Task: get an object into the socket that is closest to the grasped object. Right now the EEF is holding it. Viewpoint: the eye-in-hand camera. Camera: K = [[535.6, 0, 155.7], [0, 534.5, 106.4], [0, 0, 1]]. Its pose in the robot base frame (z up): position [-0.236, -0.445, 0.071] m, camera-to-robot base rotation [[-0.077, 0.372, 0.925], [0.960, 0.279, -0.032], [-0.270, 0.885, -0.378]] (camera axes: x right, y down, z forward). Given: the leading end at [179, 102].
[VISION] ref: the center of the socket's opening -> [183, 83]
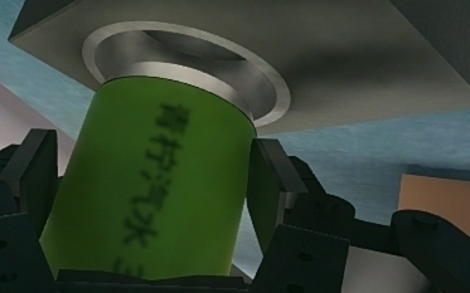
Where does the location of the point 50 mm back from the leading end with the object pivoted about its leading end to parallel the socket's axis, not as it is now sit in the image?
[136, 250]
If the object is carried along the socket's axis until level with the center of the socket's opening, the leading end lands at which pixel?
[181, 96]
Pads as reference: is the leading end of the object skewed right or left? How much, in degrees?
right, 13.5 degrees
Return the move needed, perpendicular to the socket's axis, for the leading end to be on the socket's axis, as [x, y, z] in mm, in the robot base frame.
[-10.4, -0.6, 0.0]
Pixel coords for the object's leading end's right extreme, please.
[251, 123]
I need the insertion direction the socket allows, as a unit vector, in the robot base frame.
[0.00, 0.00, -1.00]
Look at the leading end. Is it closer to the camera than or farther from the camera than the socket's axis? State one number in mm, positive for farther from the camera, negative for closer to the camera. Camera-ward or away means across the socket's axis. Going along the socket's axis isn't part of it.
10.4
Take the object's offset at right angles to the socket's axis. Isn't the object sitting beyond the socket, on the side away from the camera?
Yes
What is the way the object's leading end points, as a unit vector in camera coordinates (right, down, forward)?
[0.27, -0.86, 0.43]
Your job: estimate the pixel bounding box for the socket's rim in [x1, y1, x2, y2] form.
[94, 29, 276, 124]
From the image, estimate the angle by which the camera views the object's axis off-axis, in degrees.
63.6 degrees
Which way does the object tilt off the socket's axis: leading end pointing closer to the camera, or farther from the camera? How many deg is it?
farther, 3.1 degrees
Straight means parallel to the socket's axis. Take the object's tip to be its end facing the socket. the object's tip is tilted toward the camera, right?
no
